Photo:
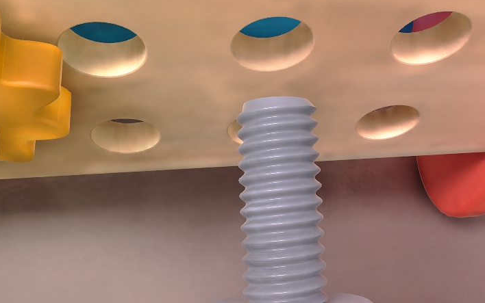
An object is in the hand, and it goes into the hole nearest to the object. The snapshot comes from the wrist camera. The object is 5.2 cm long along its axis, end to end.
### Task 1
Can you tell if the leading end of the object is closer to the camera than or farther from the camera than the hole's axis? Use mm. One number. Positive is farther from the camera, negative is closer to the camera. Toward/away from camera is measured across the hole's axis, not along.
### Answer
0

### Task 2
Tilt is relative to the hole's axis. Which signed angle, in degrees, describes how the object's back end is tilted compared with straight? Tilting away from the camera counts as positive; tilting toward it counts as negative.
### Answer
+22.6°

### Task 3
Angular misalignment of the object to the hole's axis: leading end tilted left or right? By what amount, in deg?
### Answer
5.3 degrees right

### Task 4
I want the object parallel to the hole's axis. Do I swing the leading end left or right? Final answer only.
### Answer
left

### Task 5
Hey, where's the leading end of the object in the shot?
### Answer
(278, 102)

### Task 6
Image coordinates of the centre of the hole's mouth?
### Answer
(272, 45)

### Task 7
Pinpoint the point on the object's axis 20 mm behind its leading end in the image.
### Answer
(283, 204)

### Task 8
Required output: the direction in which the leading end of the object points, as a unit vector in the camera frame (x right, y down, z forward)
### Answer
[-0.04, -0.99, 0.13]

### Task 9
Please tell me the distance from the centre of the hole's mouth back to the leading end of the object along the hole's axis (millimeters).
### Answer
15

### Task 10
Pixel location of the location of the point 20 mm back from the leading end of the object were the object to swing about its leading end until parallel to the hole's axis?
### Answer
(291, 195)

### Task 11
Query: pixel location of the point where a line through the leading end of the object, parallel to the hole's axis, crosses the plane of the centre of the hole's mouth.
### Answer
(270, 44)
